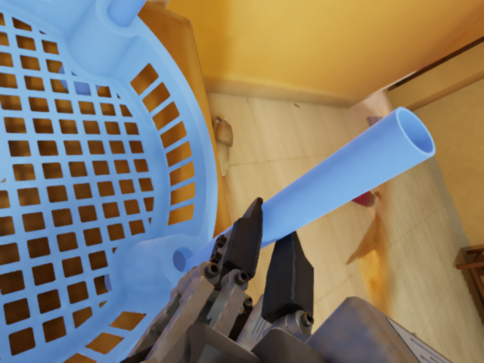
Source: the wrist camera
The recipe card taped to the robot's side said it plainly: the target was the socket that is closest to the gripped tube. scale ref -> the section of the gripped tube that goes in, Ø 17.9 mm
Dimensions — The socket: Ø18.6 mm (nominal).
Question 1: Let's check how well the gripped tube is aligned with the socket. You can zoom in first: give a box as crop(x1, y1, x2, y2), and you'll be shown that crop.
crop(130, 220, 230, 320)
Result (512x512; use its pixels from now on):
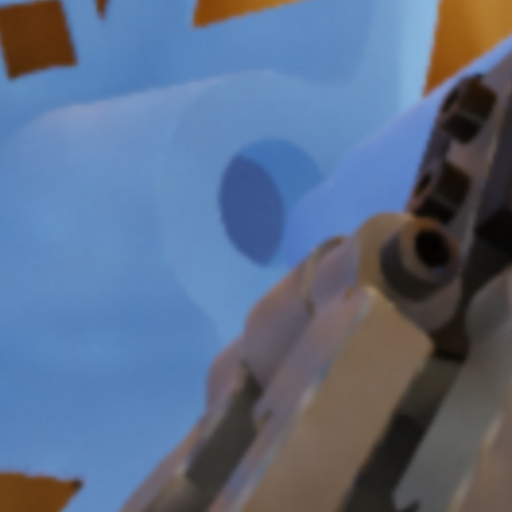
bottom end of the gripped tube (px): x=336, y=247
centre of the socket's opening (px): x=275, y=202
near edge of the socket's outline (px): x=220, y=217
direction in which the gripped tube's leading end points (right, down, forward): [-0.53, 0.45, 0.72]
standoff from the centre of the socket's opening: 2.9 mm
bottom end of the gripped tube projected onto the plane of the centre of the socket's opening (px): x=325, y=250
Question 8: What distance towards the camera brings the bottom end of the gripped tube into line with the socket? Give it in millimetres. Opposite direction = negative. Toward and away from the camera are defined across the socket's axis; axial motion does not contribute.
+6.5
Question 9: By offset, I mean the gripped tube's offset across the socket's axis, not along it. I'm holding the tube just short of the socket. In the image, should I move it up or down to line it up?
up
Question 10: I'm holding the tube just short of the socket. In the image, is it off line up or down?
down
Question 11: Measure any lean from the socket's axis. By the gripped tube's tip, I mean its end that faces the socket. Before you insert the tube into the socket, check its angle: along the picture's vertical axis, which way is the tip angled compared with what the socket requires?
Down
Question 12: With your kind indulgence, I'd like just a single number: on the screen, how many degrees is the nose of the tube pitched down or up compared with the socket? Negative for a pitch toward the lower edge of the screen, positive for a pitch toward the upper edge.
-9°
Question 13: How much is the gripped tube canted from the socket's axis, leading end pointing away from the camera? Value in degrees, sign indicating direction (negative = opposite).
+7
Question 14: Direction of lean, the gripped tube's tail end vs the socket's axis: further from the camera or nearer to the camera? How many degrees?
nearer, 7 degrees
